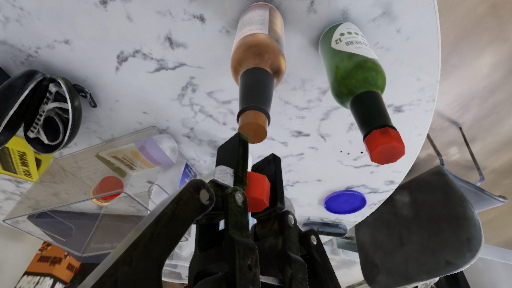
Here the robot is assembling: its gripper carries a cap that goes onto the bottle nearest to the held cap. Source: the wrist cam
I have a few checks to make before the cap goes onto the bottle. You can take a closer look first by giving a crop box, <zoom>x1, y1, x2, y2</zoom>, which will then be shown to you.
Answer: <zoom>200, 120, 310, 230</zoom>
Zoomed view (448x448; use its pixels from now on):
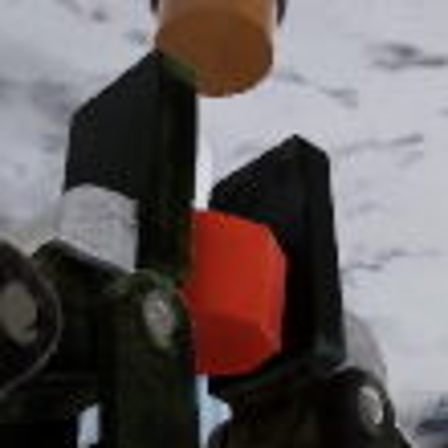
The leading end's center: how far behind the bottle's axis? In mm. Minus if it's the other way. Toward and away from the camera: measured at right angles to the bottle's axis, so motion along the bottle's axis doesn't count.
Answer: 4.3
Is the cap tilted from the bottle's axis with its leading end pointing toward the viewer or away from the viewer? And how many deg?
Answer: 8° toward
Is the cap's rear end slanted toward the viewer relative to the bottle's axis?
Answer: No
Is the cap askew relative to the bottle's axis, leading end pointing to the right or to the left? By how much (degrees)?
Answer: 1° left
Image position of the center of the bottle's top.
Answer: x=213, y=54
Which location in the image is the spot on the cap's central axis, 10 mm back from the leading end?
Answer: x=195, y=317
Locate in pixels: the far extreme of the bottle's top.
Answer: x=209, y=97
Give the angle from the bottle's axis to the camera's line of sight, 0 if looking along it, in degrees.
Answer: 43
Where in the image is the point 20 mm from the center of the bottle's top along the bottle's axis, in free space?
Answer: x=205, y=144
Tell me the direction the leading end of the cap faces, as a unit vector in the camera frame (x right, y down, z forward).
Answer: [0.04, -0.80, 0.60]
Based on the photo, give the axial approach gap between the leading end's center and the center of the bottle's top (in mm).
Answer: 36.7
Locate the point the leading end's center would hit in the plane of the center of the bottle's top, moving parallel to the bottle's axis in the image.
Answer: x=213, y=73
